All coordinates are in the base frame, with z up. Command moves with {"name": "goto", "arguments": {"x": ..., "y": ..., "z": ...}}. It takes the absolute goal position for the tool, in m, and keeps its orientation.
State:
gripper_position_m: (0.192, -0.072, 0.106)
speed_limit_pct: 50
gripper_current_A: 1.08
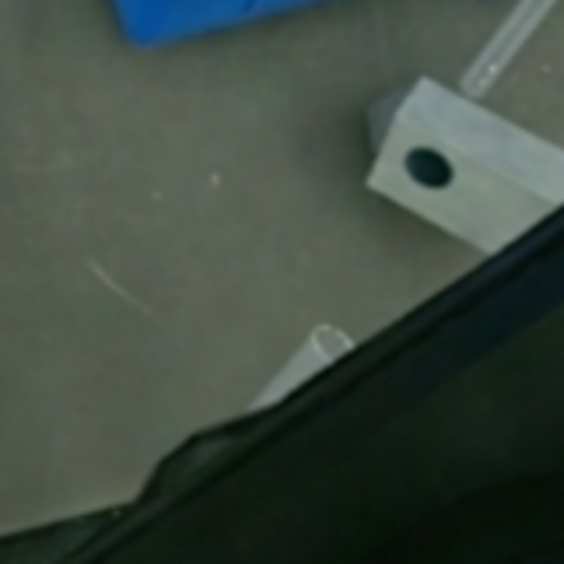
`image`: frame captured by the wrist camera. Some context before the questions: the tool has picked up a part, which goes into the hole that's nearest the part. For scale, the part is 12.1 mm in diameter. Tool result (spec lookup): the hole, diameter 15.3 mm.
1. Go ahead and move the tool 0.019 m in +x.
{"name": "goto", "arguments": {"x": 0.211, "y": -0.072, "z": 0.106}}
